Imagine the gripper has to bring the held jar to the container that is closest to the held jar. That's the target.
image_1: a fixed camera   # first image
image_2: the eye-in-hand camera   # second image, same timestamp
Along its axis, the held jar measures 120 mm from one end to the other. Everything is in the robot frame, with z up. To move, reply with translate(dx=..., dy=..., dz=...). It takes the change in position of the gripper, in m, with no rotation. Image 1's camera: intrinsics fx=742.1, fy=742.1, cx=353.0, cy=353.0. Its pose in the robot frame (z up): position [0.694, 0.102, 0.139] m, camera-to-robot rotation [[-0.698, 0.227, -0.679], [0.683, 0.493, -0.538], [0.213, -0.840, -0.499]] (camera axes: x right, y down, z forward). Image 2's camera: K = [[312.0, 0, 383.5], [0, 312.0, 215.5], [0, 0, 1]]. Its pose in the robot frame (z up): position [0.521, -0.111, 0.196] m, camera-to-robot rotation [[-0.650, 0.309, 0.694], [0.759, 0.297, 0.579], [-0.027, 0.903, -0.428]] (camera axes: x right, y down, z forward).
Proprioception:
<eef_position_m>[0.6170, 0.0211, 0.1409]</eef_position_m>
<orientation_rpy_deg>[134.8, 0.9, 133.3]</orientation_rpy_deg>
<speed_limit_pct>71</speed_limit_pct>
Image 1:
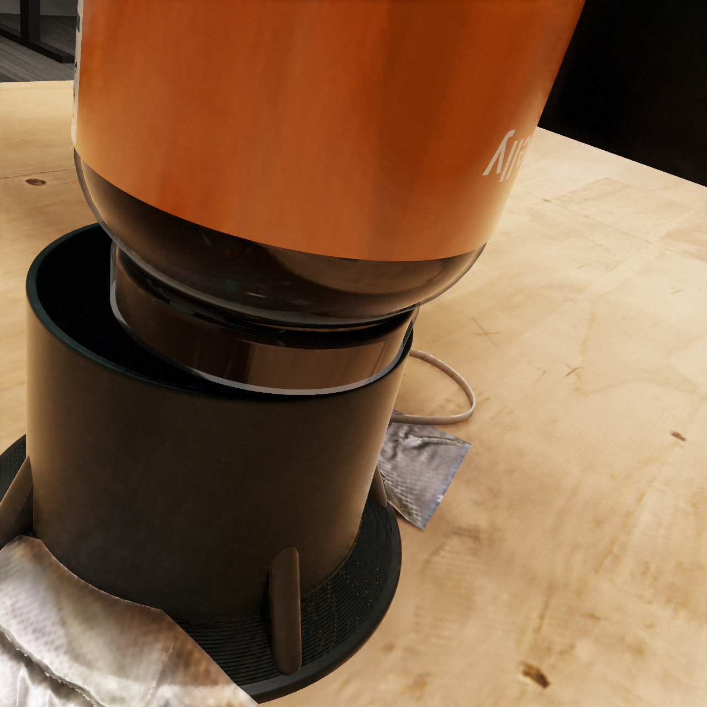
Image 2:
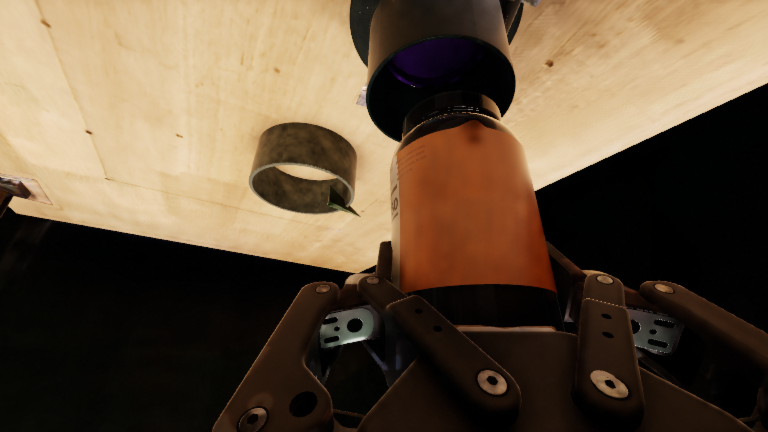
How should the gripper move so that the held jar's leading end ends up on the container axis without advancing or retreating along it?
translate(dx=-0.0050, dy=-0.0160, dz=0.0000)
